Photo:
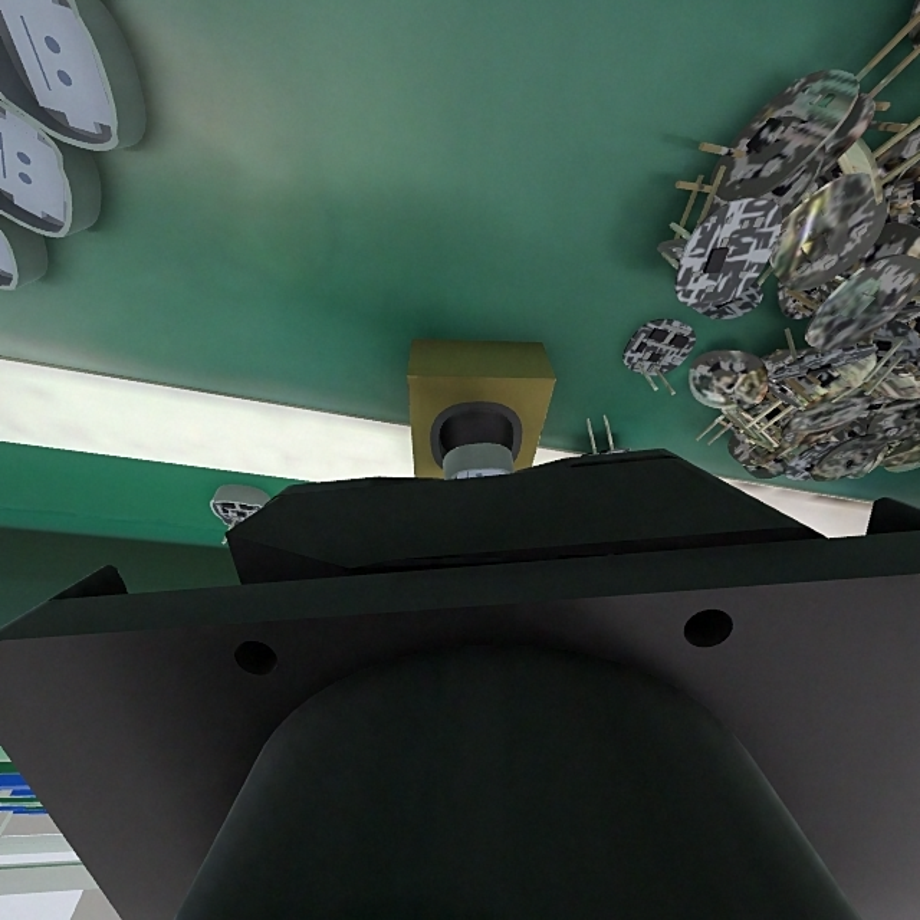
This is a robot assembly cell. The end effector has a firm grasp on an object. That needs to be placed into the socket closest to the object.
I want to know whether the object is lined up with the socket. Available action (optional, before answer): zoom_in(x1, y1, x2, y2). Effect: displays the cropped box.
zoom_in(370, 370, 520, 520)
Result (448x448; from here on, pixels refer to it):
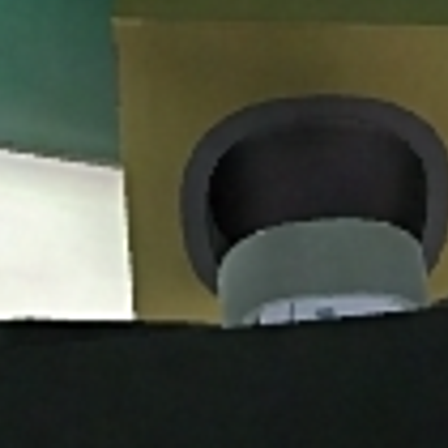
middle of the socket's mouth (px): (316, 218)
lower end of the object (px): (320, 274)
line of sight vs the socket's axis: 44 deg
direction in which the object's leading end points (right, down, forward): [-0.06, -0.89, 0.45]
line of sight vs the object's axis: 64 deg
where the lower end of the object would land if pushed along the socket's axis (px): (315, 221)

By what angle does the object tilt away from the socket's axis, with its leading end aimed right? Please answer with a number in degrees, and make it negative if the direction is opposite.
0

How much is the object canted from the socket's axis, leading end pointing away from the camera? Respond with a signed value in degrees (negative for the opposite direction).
-17
